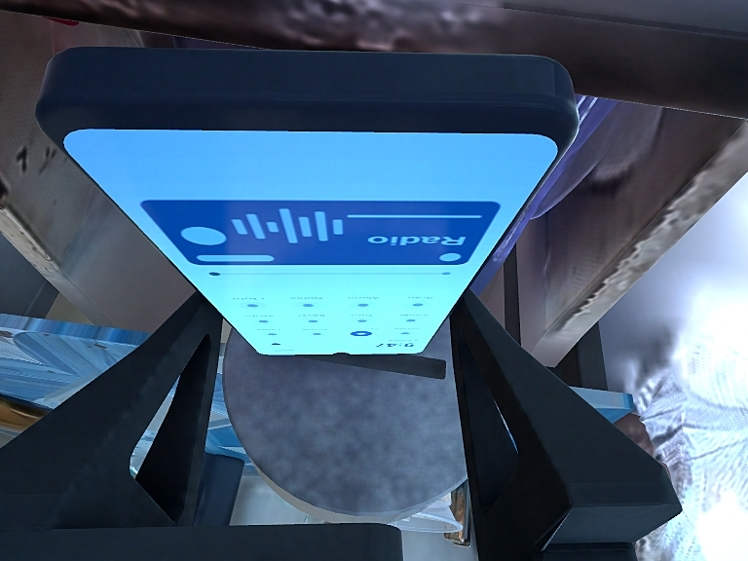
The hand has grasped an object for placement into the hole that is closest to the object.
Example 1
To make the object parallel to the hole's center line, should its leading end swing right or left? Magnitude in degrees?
1° left
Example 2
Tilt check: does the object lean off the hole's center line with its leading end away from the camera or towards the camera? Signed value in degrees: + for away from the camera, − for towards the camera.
12
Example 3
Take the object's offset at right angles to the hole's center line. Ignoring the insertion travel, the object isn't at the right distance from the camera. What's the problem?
It's too close to the camera.
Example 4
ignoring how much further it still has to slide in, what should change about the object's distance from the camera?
make it farther
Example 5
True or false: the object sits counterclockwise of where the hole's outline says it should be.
True.
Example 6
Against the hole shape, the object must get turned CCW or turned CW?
CW
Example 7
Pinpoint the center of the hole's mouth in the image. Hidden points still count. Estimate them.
(369, 358)
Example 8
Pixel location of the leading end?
(341, 345)
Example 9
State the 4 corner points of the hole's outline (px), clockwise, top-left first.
(294, 336), (446, 360), (445, 380), (289, 356)
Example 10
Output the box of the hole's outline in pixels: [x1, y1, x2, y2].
[289, 336, 446, 380]
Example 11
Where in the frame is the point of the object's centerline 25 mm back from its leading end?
(340, 331)
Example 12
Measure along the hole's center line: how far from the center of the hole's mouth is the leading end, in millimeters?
16 mm
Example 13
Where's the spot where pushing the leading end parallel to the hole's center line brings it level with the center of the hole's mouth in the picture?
(340, 359)
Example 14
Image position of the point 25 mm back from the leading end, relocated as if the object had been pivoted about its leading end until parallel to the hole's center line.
(343, 319)
